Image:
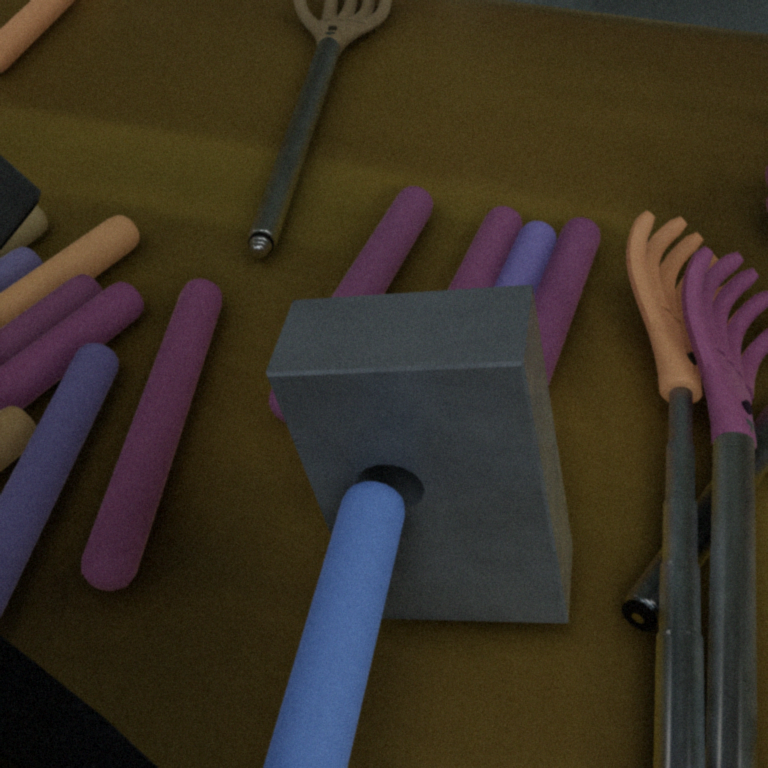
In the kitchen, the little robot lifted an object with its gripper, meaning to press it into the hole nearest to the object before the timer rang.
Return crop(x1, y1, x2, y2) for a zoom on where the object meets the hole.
crop(240, 410, 530, 700)
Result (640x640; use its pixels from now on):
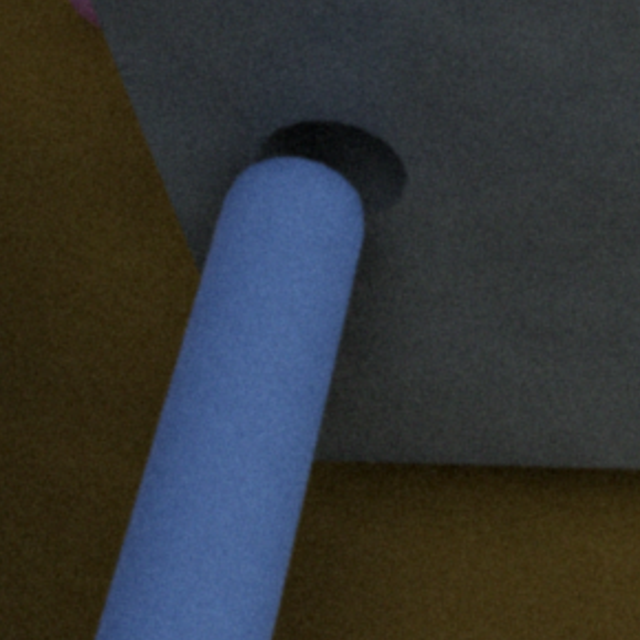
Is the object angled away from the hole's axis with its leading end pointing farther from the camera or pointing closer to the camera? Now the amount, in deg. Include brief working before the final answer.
If it were straight, the object would be seen about 52° from end-on
It's seen about 51° from end-on
Its tail end leans 52 - 51 = 1° closer to the camera, so its leading end points farther from the camera
So: Farther, 1°
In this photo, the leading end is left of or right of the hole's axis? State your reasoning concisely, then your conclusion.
Leading end at [299, 194], hole at [331, 170]
Gap along the axis ≈ 2.5 mm
Pushed straight in, it lands at [304, 173]
Its miss has a component of 25.7 px left
Scale that way ≈ 11.16 px/mm
Offset = 25.7 / 11.16 = 2.3 mm
So: Left
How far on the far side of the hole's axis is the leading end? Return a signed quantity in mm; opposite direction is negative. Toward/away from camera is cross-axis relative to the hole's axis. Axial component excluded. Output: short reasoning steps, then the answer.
Leading end at [299, 194], hole at [331, 170]
Gap along the axis ≈ 2.5 mm
Pushed straight in, it lands at [304, 173]
Its miss has a component of 8.8 px farther from the camera
Scale that way ≈ 7.07 px/mm
Offset = 8.8 / 7.07 = 1.2 mm
So: 1.2
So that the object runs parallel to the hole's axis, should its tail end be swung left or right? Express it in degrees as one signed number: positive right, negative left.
1
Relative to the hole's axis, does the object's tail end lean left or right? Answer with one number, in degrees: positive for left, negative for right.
1
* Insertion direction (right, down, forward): [0.18, -0.69, 0.70]
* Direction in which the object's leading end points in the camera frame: [0.19, -0.68, 0.71]
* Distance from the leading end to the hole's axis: 2.6 mm
